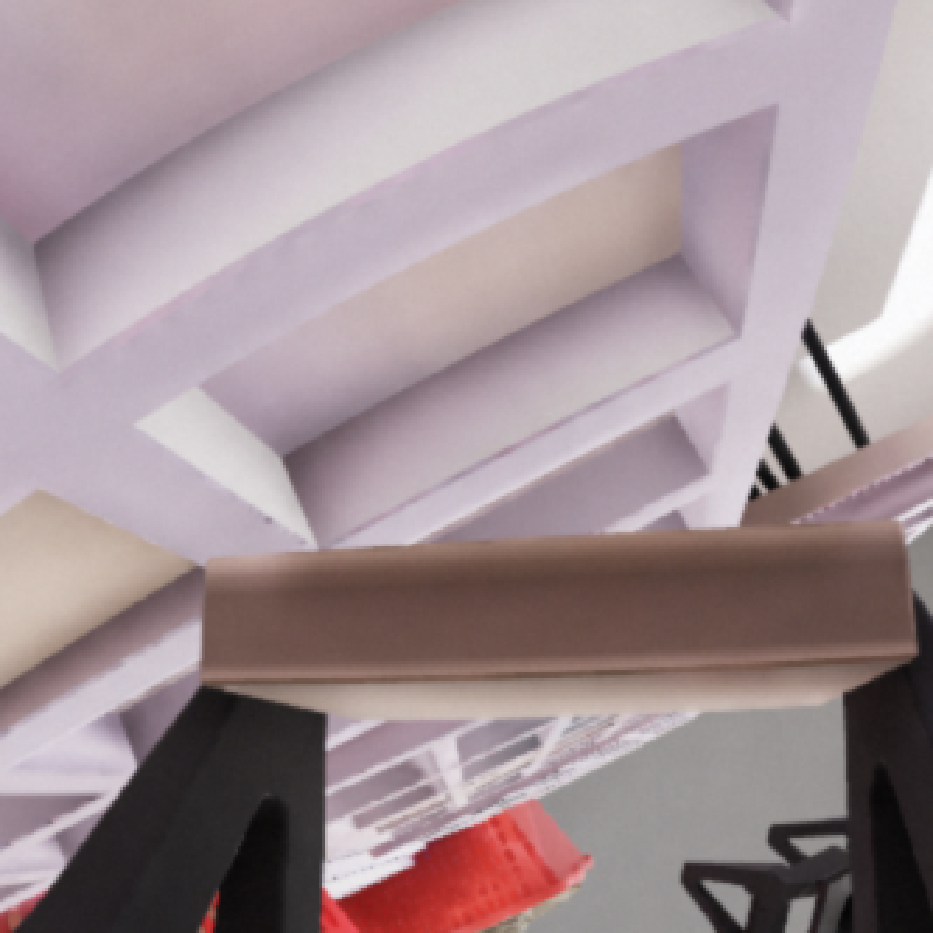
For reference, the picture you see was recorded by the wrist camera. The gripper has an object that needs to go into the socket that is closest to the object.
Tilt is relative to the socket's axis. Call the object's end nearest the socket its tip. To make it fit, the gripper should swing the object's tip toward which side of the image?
Left

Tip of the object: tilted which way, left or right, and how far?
25° to the right

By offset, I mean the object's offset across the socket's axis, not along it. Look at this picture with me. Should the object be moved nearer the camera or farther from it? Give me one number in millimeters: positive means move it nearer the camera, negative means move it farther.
+3 mm

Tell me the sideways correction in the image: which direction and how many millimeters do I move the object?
Right, 4 mm
